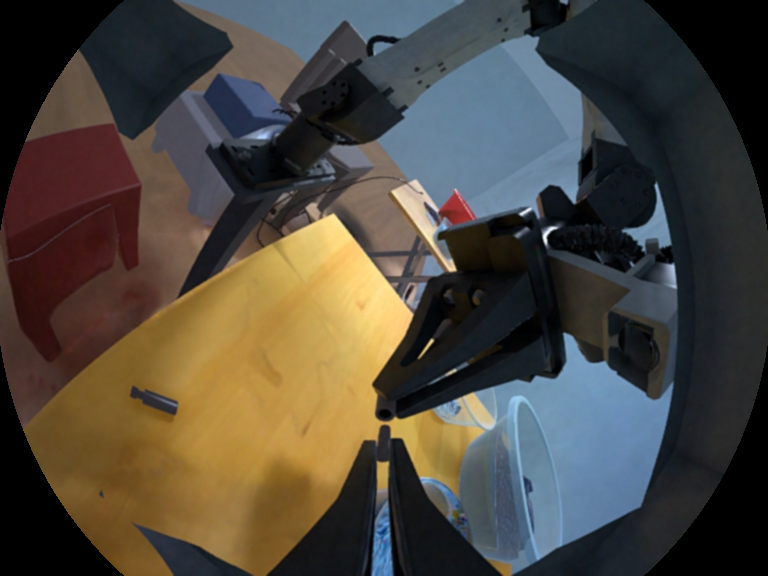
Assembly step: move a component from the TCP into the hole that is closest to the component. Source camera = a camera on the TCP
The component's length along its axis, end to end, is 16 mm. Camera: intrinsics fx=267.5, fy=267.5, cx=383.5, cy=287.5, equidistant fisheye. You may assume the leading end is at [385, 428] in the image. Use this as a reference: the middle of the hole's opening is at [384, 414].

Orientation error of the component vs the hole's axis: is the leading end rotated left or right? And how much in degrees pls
Right, 1 deg

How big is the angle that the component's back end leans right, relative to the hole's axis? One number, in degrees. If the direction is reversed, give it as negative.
-1

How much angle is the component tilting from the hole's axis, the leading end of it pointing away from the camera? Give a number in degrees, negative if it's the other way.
0

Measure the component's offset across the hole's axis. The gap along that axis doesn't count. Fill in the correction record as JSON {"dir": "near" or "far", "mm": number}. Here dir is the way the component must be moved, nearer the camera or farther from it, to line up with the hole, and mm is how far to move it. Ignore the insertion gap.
{"dir": "near", "mm": 4}

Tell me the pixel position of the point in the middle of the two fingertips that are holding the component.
[382, 447]

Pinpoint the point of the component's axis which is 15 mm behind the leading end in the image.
[382, 455]

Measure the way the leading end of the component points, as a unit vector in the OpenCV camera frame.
[0.07, -0.26, 0.96]

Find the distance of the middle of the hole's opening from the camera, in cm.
11.4 cm

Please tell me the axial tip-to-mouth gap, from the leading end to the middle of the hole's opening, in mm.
4 mm

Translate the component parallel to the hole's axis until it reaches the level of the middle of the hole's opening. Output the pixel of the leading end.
[385, 422]
